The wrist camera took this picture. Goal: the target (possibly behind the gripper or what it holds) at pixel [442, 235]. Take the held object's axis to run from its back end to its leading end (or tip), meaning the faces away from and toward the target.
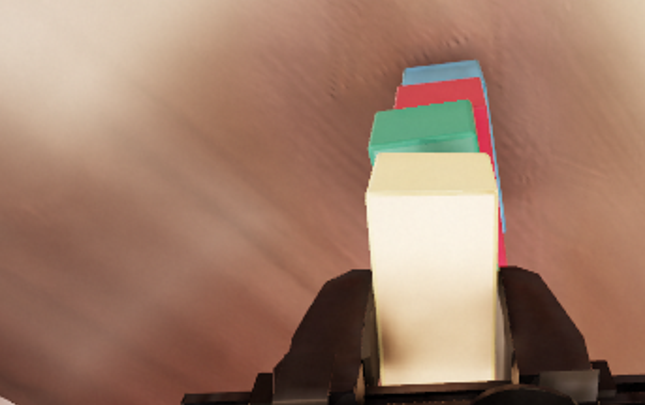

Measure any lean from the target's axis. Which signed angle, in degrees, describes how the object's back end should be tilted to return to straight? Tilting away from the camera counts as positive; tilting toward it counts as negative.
+6°
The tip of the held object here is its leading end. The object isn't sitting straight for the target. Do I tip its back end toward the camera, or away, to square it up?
Away
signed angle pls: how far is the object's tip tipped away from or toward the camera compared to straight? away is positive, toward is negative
+6°
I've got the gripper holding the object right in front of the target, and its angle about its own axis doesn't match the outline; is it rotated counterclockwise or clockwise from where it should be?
It's rotated 9° clockwise from where it should be.
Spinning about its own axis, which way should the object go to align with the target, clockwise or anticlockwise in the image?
It should go anticlockwise.
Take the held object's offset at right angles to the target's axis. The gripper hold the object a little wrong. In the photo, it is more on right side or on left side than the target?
Left side
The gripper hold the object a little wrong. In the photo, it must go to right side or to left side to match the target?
Right side
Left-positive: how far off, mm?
1.7 mm
